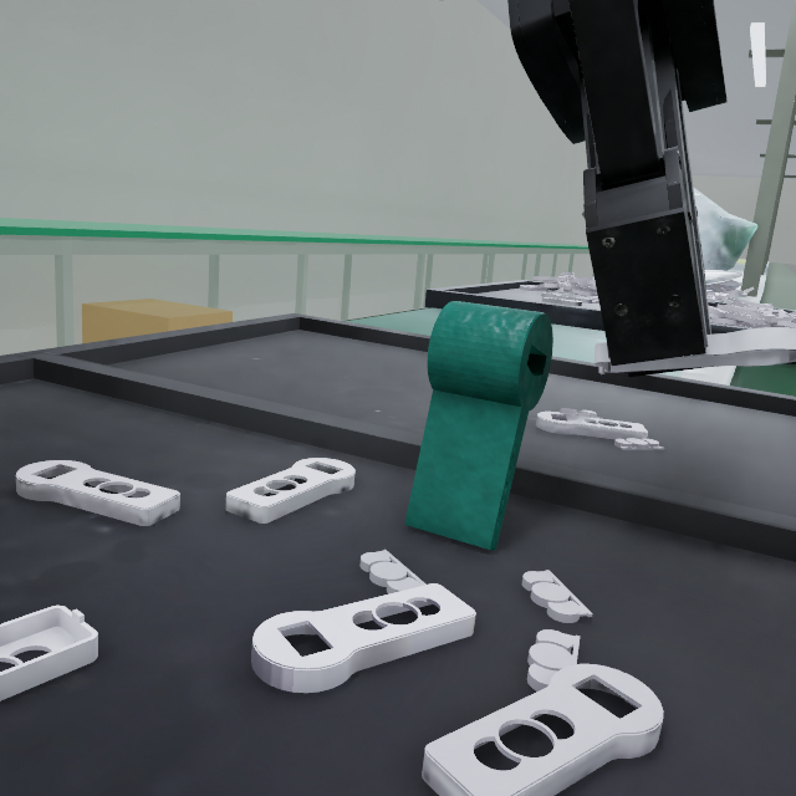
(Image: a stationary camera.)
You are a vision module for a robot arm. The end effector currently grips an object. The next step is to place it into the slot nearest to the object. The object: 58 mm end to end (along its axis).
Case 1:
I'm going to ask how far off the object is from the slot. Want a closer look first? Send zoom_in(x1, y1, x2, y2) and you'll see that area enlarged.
zoom_in(426, 170, 796, 540)
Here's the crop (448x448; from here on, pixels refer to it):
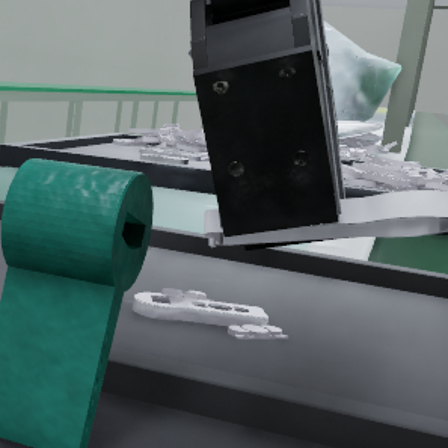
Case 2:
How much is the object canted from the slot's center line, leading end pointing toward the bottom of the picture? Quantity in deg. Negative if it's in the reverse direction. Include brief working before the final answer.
Leading end at (209, 231)
50 mm back along its center line: (425, 217)
If it were straight, that would be at (421, 265)
The difference has a component of 48.3 px toward the top of the picture
At about 4.29 px/mm, that's 48.3 / 4.29 = 11.3 mm
Its back end leans asin(11.3 / 50) = 13° that way, so its leading end points toward the bottom of the picture
Answer: 13
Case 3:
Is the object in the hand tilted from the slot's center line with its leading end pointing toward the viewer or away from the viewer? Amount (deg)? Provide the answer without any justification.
toward, 1°
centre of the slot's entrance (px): (133, 233)
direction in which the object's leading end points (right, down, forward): [-0.89, 0.05, 0.45]
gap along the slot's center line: 20.7 mm
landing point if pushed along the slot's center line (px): (133, 219)
